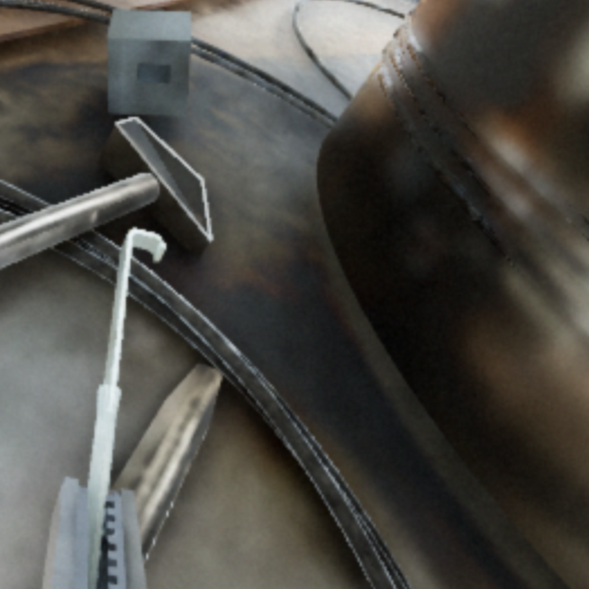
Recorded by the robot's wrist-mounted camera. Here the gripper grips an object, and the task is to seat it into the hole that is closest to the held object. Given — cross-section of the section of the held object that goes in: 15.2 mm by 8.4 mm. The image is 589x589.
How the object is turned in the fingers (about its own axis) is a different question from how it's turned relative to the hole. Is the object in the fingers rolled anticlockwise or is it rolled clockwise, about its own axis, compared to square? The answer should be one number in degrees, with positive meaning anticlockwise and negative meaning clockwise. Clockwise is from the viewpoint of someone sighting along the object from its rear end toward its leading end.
-1

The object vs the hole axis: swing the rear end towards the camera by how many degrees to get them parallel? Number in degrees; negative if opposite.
4

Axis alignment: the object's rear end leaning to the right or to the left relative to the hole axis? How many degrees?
1 degree left

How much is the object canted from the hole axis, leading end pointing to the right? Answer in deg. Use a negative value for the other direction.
1

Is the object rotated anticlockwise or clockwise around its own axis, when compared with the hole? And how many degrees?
18 degrees clockwise

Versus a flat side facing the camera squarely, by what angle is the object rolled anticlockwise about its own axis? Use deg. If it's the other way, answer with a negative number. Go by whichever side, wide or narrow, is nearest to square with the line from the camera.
-15

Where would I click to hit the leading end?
(143, 237)

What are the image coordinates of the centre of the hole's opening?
(153, 73)

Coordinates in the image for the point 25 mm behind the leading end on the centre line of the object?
(139, 291)

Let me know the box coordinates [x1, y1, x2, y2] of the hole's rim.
[136, 63, 170, 83]

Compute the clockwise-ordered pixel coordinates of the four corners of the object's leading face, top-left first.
(132, 226), (162, 234), (155, 248), (125, 240)

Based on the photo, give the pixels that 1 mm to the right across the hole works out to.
1.8

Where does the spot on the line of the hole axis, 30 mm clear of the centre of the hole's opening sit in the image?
(151, 100)

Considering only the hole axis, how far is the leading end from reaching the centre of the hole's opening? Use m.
Hard to tell from this far: probably 0.1170 to 0.1520 m. A closer look would help.

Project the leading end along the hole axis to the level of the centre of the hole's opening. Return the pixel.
(154, 70)

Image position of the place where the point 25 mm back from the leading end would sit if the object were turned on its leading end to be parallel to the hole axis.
(140, 288)
